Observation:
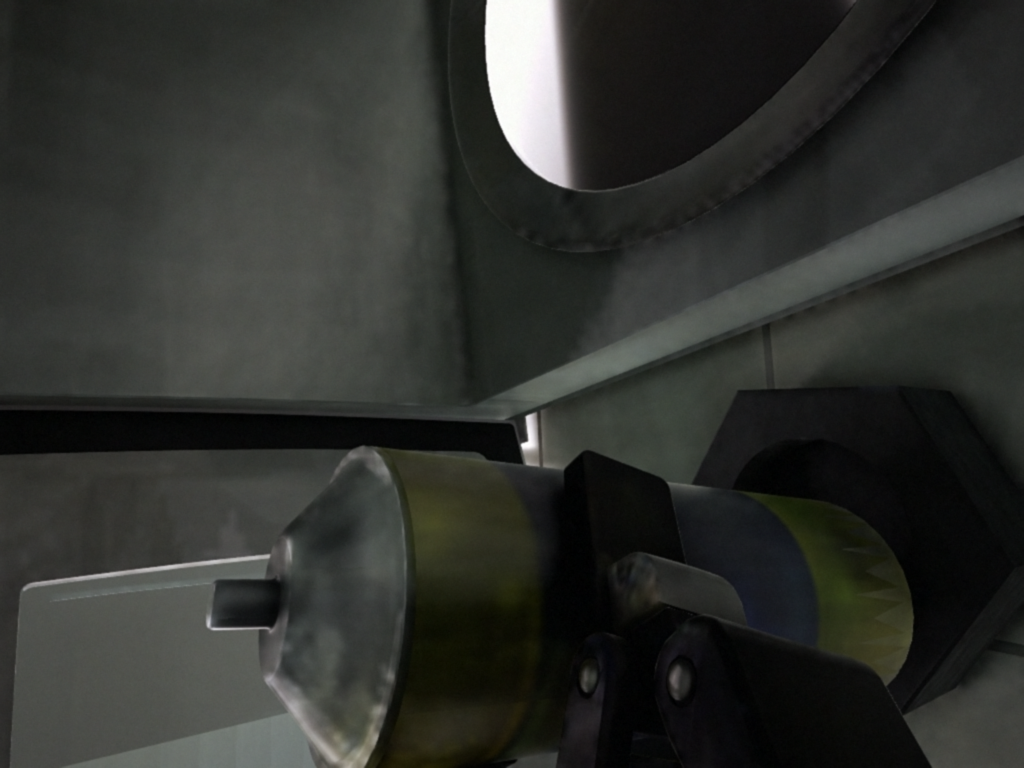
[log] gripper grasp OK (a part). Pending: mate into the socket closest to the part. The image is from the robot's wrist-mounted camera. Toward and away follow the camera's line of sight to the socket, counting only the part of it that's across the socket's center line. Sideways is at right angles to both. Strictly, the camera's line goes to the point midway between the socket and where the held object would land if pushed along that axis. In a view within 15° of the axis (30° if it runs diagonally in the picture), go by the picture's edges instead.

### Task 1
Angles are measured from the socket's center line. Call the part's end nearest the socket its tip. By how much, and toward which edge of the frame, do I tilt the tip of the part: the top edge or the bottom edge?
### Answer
7° toward the top edge

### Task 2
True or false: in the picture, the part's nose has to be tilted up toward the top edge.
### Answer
True

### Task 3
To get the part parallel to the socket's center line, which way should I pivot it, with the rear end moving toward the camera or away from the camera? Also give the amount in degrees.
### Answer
Toward, 1 degree

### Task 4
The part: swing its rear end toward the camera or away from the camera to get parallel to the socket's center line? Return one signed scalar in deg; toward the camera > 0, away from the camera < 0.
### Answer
1

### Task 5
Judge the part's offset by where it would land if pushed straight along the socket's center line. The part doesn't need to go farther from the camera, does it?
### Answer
Yes, it does.

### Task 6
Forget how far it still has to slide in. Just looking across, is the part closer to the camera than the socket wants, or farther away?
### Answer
closer

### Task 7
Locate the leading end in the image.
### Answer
(811, 597)

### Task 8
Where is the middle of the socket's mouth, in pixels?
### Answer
(808, 533)

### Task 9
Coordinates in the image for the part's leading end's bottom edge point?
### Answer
(840, 705)

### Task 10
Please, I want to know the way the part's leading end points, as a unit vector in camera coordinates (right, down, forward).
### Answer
[0.84, 0.17, 0.51]

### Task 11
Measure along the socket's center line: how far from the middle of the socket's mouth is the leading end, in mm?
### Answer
15.2 mm

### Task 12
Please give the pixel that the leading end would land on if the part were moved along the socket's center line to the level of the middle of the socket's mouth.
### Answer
(838, 590)

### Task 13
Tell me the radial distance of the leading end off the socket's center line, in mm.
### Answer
18.7 mm
